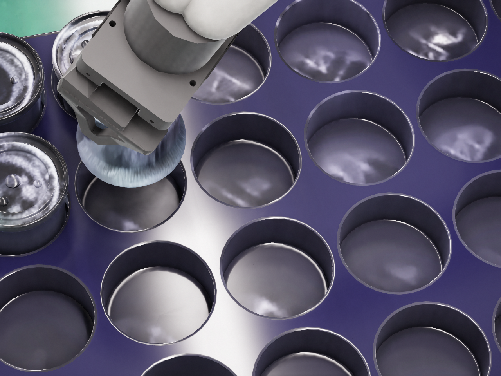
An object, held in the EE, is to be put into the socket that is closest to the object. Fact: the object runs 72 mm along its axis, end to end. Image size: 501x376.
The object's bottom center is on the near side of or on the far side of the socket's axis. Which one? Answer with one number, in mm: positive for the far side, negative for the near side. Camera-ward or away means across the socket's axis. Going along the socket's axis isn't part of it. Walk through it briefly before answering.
Bottom at [131, 141], socket at [131, 182]
Gap along the axis ≈ 37.4 mm
Pushed straight in, it lands at [132, 170]
Its miss has a component of 11.8 px to the far side
Scale that way ≈ 1.29 px/mm
Offset = 11.8 / 1.29 = 9.1 mm
Answer: 9.1
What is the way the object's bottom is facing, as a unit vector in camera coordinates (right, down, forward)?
[-0.03, 0.50, 0.86]
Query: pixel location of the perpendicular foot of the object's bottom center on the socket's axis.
[129, 153]
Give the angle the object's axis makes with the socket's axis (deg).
0°
